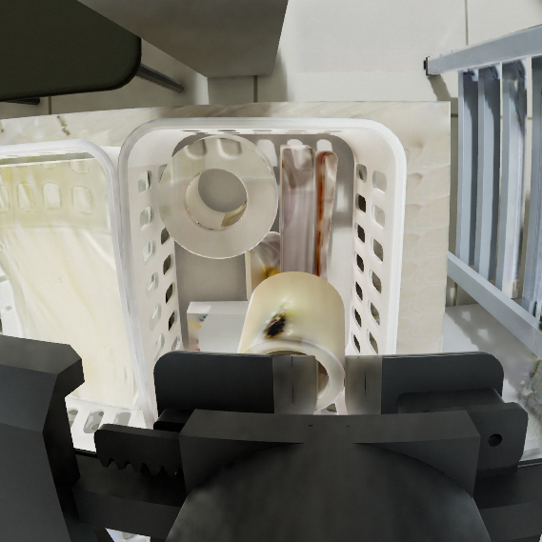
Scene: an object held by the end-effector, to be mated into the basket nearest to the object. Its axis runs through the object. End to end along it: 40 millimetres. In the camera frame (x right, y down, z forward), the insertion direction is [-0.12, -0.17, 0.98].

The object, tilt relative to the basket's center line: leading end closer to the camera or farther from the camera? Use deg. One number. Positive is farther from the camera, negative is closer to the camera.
-14
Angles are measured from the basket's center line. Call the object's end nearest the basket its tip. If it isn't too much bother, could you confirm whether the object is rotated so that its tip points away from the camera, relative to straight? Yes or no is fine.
No
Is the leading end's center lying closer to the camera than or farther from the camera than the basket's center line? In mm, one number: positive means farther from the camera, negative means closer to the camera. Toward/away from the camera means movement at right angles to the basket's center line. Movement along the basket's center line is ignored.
-0.6
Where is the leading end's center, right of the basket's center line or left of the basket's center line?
Right
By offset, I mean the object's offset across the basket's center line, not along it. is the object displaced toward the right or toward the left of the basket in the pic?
toward the right
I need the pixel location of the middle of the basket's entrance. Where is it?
(263, 305)
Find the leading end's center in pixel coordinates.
(296, 311)
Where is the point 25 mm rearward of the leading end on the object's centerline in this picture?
(292, 351)
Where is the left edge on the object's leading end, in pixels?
(249, 310)
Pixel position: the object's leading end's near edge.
(292, 271)
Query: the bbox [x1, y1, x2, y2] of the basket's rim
[124, 129, 399, 441]
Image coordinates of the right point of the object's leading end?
(344, 311)
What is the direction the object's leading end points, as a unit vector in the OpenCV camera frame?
[0.02, -0.41, 0.91]
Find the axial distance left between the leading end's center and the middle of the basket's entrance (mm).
10.8 mm
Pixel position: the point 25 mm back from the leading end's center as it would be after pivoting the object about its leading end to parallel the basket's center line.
(301, 337)
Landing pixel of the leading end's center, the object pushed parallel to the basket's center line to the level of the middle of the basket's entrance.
(294, 301)
